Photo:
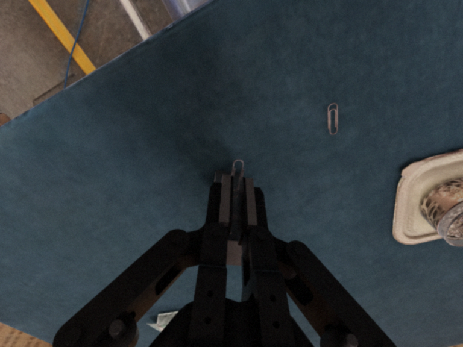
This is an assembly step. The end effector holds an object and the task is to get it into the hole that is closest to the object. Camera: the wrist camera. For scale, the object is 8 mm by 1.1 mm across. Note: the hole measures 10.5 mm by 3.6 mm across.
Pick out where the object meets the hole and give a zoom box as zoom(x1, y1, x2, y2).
zoom(180, 160, 280, 260)
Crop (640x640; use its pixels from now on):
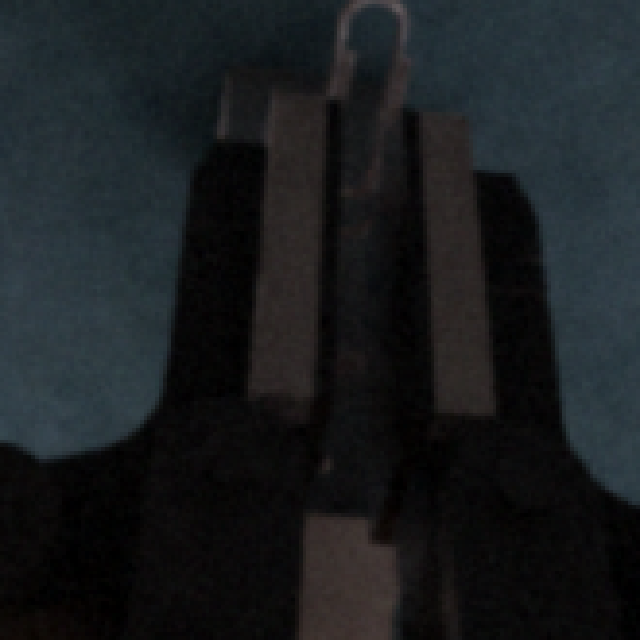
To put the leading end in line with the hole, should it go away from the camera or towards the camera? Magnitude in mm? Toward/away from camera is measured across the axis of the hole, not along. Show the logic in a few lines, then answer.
Leading end at (340, 238), hole at (313, 358)
Gap along the axis ≈ 19.5 mm
Pushed straight in, it lands at (310, 370)
Its miss has a component of 12.6 px towards the camera
Scale that way ≈ 6.13 px/mm
Offset = 12.6 / 6.13 = 2.1 mm
=> away, 2.1 mm
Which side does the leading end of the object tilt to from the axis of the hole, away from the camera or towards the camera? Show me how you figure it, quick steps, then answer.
If it were straight, the object would be seen about 52° from end-on
It's seen about 59° from end-on
Its tail end leans 59 - 52 = 7° away from the camera, so its leading end points towards the camera
=> towards
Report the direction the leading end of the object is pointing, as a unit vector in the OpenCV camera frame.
[-0.15, 0.90, 0.42]
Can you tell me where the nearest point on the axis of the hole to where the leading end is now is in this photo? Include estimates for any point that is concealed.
(343, 226)
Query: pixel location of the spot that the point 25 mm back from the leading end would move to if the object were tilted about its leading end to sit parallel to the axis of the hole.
(385, 41)
